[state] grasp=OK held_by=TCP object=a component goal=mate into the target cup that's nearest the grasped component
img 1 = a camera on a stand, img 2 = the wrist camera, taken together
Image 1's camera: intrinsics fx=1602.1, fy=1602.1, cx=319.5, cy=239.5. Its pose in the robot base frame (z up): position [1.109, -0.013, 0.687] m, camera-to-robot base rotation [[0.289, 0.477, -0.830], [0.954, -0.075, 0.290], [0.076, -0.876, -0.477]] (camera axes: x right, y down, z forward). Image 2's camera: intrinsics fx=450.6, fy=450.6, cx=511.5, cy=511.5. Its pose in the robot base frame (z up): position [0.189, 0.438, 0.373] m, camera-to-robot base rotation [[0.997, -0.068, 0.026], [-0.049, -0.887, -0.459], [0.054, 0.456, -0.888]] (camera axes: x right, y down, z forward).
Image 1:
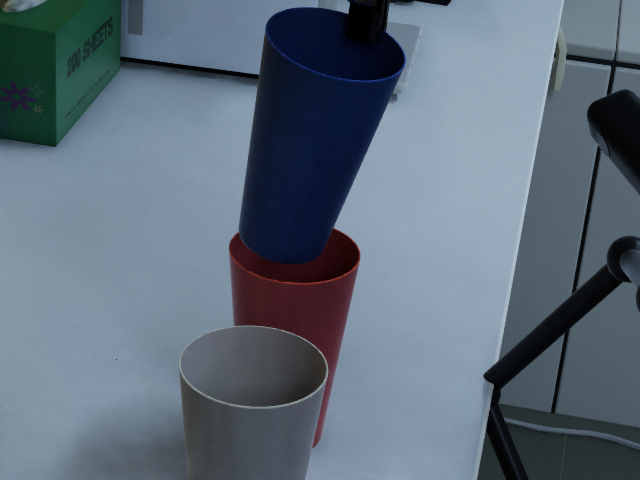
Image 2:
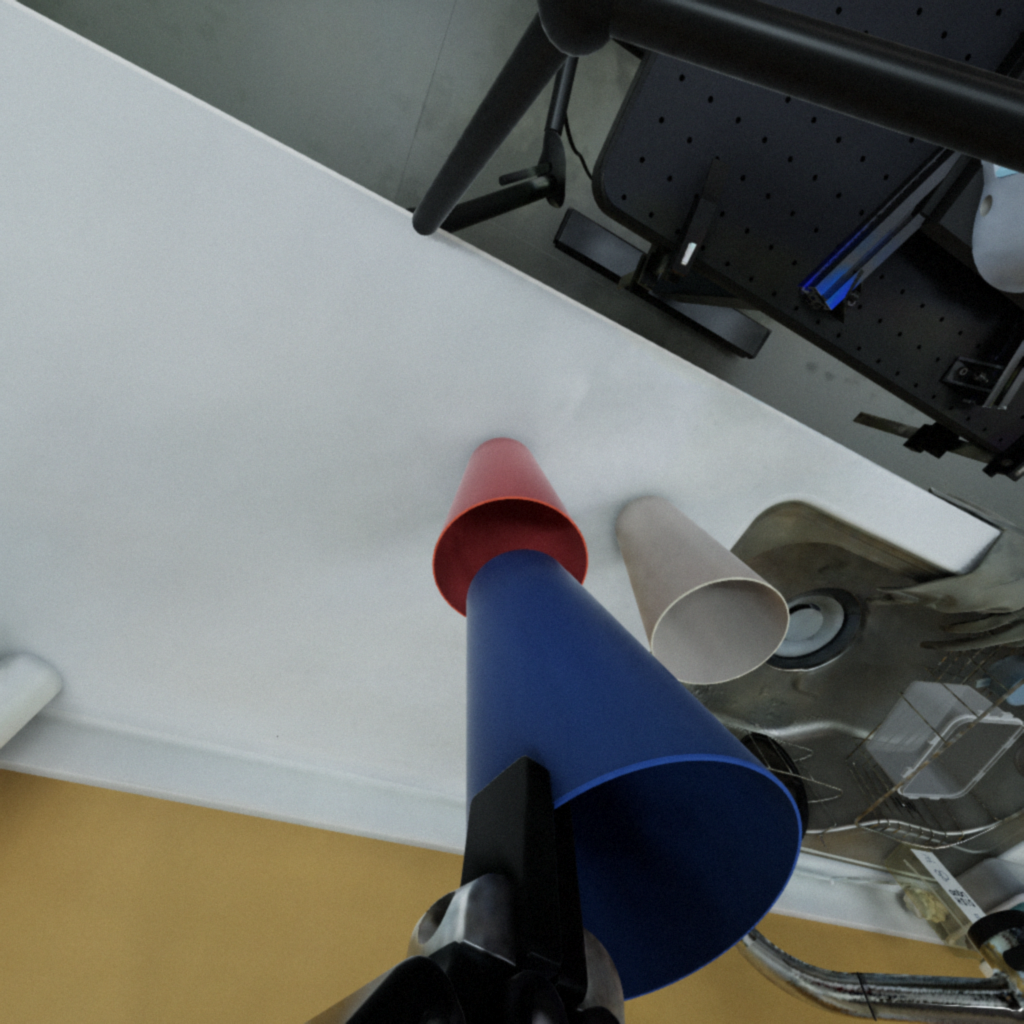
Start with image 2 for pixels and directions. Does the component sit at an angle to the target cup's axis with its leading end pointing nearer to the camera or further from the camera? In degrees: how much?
further, 7°
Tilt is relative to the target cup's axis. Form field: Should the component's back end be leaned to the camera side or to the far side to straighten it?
The back end should be leaned 7° to the far side.
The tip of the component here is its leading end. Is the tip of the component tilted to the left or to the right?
The tip is tilted to the left.
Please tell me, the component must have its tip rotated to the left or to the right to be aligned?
To the right.
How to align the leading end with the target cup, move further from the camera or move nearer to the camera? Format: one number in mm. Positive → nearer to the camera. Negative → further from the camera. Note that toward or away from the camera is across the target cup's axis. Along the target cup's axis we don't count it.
11.8
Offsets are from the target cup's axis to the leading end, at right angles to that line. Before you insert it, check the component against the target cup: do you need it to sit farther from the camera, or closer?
Closer
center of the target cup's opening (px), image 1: [294, 250]
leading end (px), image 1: [280, 239]
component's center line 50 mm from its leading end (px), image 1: [297, 179]
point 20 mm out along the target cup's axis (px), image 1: [296, 225]
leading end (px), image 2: [518, 595]
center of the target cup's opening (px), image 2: [510, 567]
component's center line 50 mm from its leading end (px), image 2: [540, 648]
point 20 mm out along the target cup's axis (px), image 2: [512, 588]
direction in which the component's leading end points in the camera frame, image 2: [-0.19, -0.32, 0.93]
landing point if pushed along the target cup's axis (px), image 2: [517, 583]
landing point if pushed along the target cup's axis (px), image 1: [279, 254]
